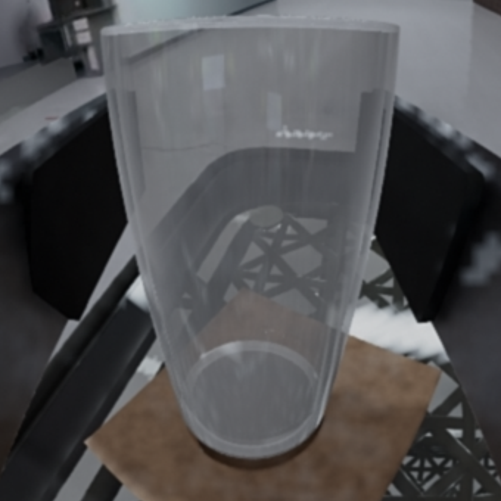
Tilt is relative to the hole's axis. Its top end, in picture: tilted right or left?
right

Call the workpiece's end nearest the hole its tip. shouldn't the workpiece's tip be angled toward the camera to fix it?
no

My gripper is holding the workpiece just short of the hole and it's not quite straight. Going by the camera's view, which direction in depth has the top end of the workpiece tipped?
Away from the camera
